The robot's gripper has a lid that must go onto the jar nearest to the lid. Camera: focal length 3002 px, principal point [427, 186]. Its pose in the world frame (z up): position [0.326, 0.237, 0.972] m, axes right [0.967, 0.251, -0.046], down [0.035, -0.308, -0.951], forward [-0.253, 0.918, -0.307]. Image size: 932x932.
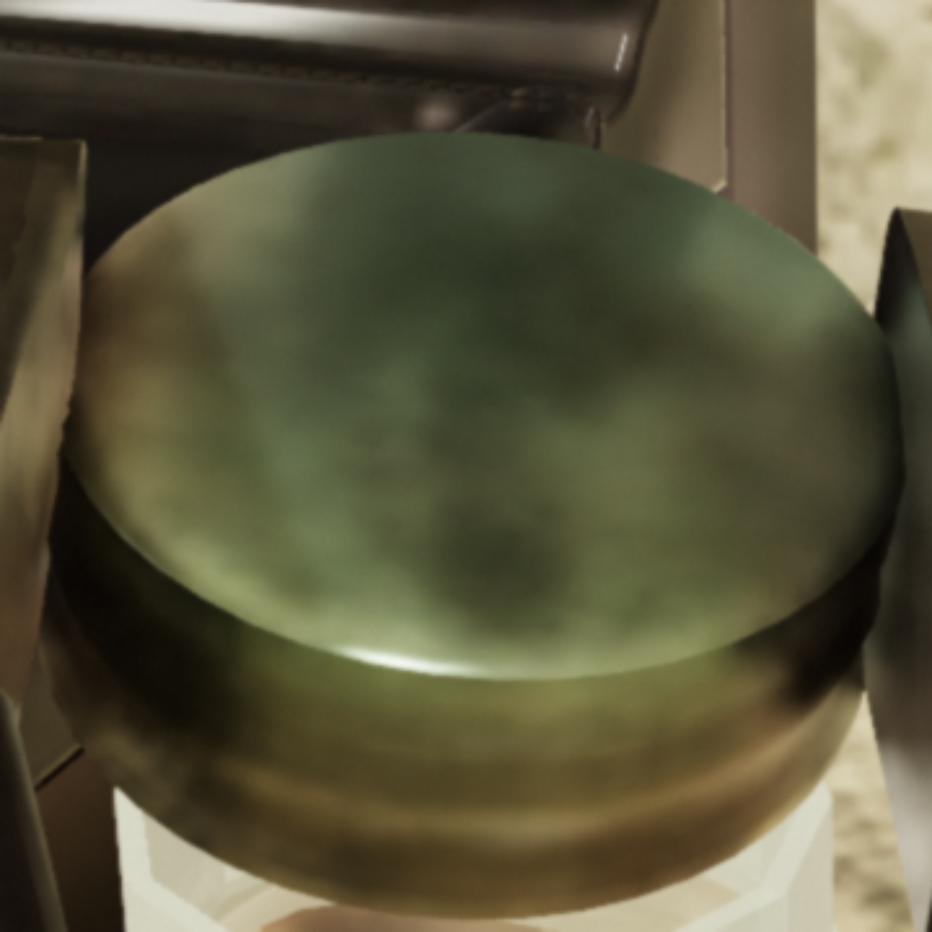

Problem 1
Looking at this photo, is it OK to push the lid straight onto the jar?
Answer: No. Tilt the lid's top 7 degrees to the left and 17 degrees away from the viewer, pivoting on its leading end. Then slide it straight on.
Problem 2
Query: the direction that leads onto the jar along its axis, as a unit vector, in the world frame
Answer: [0.00, 0.00, -1.00]
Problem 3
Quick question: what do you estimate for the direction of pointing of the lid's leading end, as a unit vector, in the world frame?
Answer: [-0.19, 0.24, -0.95]
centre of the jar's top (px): [467, 793]
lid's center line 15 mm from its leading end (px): [477, 377]
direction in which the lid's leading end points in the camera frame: [-0.07, 0.82, 0.56]
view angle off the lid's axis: 48 degrees
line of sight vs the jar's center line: 61 degrees
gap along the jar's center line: 12 mm
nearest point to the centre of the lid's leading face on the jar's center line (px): [457, 599]
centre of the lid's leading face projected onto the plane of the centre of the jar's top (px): [463, 793]
